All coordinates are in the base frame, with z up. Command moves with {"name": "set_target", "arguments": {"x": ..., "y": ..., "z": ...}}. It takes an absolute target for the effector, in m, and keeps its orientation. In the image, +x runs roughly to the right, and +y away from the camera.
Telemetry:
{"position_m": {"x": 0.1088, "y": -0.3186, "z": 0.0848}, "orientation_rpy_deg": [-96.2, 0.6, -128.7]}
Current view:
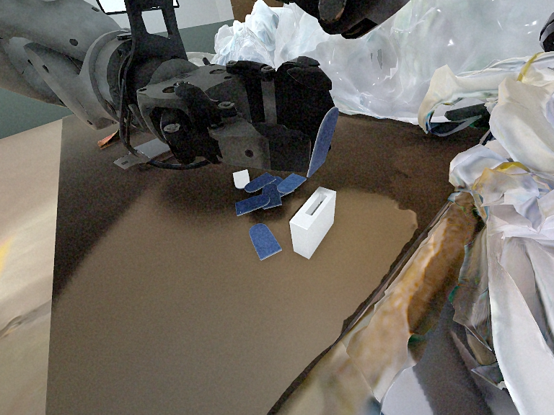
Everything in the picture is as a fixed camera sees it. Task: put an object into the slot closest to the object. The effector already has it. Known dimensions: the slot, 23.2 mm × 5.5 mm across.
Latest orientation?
[-96.2, 0.6, -128.7]
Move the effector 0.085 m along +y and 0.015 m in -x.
{"name": "set_target", "arguments": {"x": 0.0938, "y": -0.2336, "z": 0.0848}}
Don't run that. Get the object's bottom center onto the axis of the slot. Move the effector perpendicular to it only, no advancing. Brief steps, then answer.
Now at {"x": 0.1088, "y": -0.3186, "z": 0.0848}
Move by {"x": 0.0002, "y": 0.0002, "z": 0.0000}
x: 0.1088 + 0.0002 = 0.1090
y: -0.3186 + 0.0002 = -0.3184
z: 0.0848 + 0.0000 = 0.0848
So: {"name": "set_target", "arguments": {"x": 0.1090, "y": -0.3184, "z": 0.0848}}
